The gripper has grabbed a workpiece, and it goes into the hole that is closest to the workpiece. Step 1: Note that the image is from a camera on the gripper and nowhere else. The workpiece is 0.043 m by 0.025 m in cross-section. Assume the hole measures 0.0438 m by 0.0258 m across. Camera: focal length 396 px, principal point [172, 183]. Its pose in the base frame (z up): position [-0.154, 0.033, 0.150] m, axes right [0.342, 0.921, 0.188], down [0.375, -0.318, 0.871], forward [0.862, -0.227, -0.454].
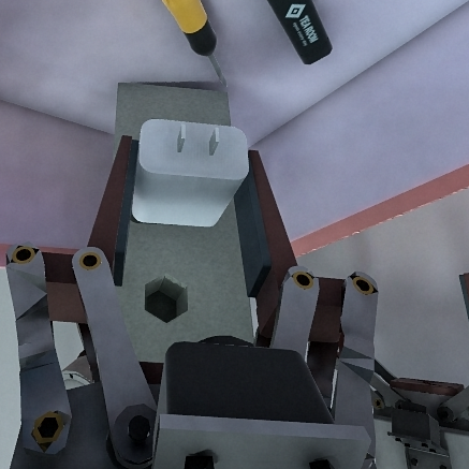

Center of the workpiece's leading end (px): [175, 202]
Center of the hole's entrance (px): [165, 204]
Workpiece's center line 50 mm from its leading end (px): [194, 148]
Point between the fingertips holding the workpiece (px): [187, 161]
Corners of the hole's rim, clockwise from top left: [128, 182], [201, 187], [203, 226], [127, 222]
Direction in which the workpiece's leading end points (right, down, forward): [-0.14, 0.46, 0.88]
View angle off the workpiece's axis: 26 degrees
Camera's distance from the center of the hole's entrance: 23.2 cm
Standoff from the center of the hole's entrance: 0.0302 m
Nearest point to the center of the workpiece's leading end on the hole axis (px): [173, 178]
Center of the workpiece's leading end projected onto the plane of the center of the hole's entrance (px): [167, 225]
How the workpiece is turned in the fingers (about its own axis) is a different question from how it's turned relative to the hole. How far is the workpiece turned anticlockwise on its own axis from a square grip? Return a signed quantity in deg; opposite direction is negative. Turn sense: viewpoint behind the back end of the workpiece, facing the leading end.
+2
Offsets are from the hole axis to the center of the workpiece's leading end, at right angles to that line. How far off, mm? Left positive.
-4.9 mm
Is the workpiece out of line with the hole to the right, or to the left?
right
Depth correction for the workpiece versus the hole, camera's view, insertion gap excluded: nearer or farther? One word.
farther
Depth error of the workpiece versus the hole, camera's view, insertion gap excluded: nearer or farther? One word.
nearer
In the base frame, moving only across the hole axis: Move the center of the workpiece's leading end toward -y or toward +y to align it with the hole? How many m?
+y, 0.0012 m
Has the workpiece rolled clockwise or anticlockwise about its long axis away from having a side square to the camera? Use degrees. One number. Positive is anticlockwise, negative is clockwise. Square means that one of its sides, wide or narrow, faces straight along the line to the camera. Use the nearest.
+17
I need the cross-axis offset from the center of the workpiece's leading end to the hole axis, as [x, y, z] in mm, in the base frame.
[0.7, 1.2, -13.5]
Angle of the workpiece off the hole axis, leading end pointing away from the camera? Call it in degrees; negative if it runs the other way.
+1
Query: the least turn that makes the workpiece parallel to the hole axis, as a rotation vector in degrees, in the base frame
[-1, -1, -1]
